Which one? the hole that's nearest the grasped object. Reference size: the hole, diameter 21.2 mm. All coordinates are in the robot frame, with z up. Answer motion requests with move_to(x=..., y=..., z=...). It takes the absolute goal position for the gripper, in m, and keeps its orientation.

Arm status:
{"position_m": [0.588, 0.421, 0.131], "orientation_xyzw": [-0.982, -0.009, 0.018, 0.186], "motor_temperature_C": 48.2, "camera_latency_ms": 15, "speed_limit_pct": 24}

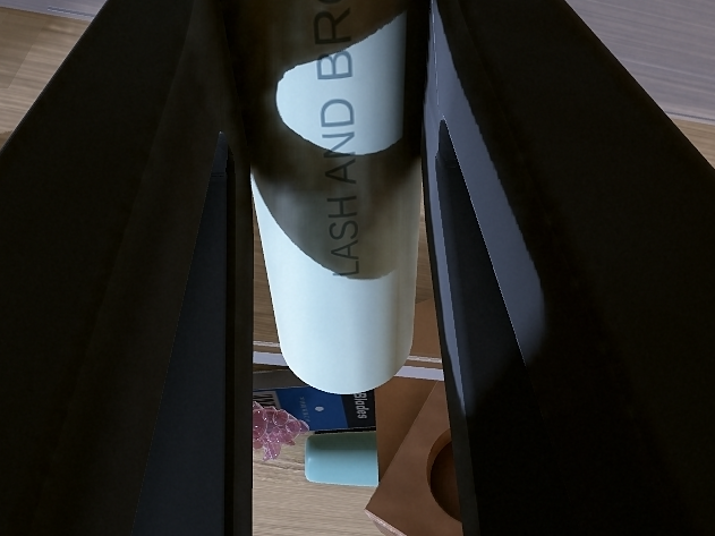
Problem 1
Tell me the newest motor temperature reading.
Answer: 48.2 C
